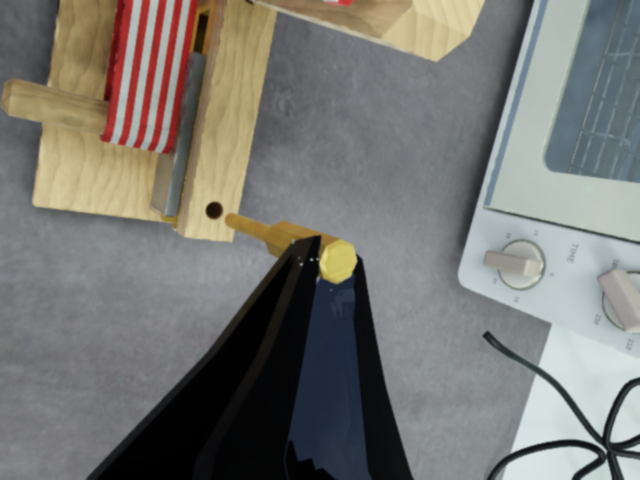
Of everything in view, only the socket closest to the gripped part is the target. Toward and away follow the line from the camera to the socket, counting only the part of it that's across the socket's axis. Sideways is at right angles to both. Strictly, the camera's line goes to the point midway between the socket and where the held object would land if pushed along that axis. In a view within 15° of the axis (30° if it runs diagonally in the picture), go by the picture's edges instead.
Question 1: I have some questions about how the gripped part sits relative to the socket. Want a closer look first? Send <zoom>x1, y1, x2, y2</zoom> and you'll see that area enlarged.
<zoom>190, 170, 290, 270</zoom>
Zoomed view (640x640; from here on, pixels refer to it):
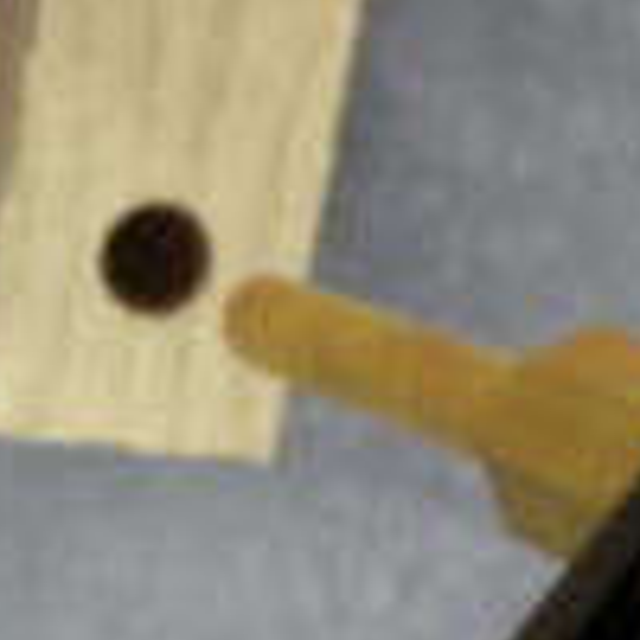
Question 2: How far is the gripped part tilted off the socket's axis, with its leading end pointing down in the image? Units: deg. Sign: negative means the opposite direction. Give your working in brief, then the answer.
Leading end at (259, 318)
30 mm back along its center line: (475, 402)
If it were straight, that would be at (465, 431)
The difference has a component of 30.6 px up in the image
At about 18.66 px/mm, that's 30.6 / 18.66 = 1.6 mm
Its back end leans asin(1.6 / 30) = 3° that way, so its leading end points down in the image
Answer: +3
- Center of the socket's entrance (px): (157, 259)
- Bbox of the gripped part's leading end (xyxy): [213, 270, 305, 366]
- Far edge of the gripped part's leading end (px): (299, 340)
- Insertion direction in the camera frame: [-0.52, -0.24, 0.82]
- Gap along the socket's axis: 18.2 mm
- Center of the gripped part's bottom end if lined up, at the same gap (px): (258, 315)
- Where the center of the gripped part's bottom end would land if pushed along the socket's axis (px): (159, 263)
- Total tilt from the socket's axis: 3 degrees
